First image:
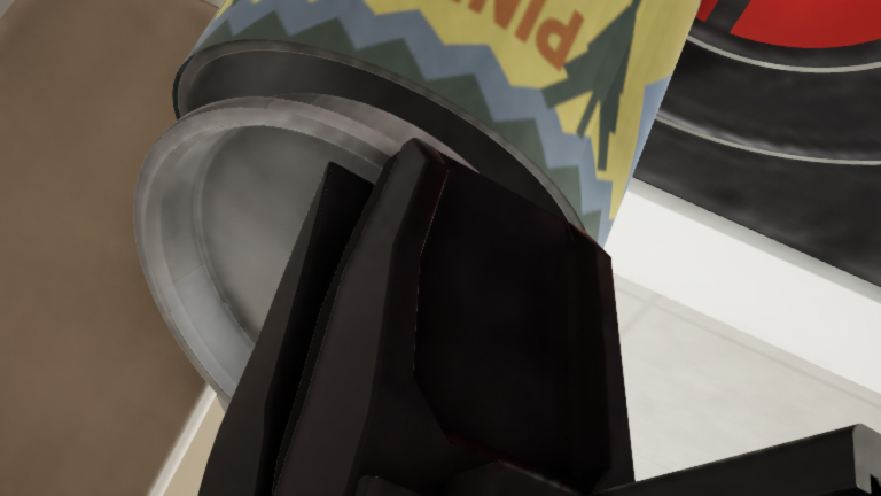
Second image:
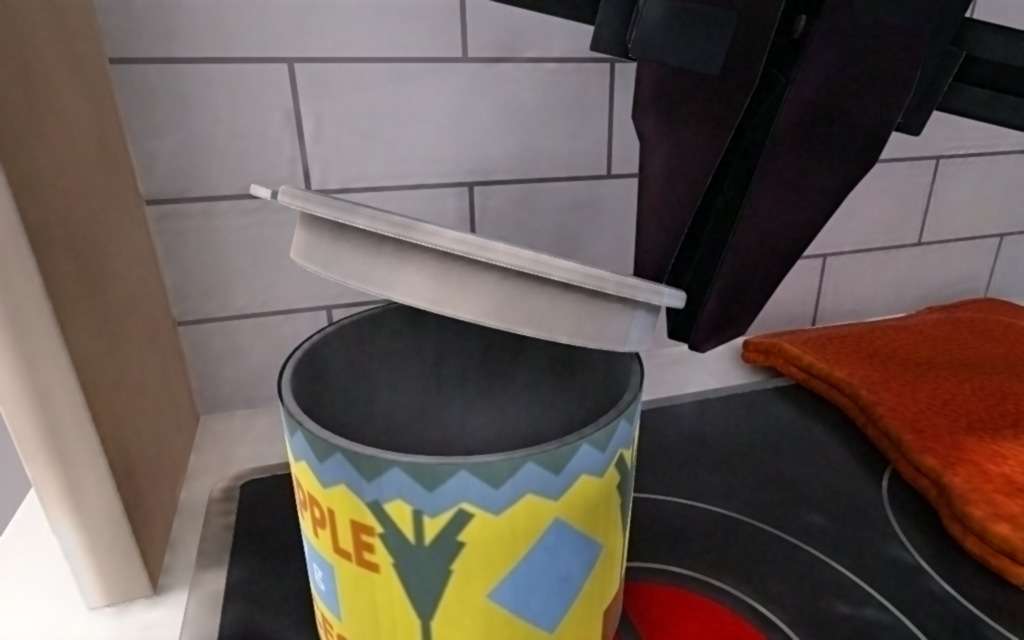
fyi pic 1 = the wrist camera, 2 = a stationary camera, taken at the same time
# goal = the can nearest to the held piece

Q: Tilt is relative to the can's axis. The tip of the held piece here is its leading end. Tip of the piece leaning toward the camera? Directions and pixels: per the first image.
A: No
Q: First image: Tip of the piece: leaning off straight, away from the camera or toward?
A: Away
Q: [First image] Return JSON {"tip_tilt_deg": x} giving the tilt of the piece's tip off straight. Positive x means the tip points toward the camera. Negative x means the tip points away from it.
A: {"tip_tilt_deg": -18.1}
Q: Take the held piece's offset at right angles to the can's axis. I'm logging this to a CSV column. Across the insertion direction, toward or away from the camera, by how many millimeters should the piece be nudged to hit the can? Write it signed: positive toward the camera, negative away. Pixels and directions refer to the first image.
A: -1.4
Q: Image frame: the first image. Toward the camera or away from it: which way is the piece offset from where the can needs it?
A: Toward
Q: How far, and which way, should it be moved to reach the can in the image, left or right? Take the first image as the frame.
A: 4.9 mm left
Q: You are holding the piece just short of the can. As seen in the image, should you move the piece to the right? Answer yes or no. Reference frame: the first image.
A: No
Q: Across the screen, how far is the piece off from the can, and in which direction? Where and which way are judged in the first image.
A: 4.9 mm to the right
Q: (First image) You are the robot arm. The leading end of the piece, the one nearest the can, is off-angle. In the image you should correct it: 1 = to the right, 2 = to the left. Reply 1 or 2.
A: 2
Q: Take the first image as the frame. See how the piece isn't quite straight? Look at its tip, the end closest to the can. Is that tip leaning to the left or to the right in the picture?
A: Right
